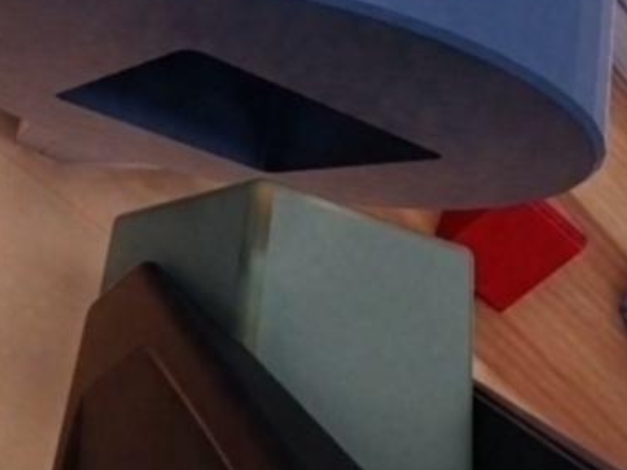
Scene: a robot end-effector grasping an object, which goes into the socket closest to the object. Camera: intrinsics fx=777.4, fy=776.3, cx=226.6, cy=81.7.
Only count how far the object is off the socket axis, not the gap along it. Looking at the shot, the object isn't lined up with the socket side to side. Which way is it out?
Right
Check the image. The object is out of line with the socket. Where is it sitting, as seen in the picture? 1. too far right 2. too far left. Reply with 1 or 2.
1
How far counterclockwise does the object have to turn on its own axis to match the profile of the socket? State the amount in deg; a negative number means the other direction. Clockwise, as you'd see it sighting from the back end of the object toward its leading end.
0
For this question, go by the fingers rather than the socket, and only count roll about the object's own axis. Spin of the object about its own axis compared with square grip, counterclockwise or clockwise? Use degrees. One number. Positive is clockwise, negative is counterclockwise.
1
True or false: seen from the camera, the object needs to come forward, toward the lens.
True
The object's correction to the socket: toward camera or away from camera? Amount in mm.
Toward camera, 3 mm.
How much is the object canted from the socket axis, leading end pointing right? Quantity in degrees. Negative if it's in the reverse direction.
-4
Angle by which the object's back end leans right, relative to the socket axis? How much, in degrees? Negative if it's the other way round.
4
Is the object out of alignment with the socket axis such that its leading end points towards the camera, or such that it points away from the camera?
Away
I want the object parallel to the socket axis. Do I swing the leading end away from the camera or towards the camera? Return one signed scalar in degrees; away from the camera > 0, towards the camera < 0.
-5
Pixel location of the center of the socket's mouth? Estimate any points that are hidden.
[237, 125]
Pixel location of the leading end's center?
[286, 228]
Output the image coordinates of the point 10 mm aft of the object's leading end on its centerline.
[276, 319]
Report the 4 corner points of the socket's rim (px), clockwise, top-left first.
[51, 96], [186, 45], [448, 158], [267, 173]
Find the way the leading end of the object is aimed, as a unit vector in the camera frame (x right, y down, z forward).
[0.14, -0.91, 0.40]
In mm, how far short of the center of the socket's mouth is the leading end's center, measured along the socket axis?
10 mm
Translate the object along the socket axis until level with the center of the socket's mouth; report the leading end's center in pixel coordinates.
[302, 145]
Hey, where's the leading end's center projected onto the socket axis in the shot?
[218, 210]
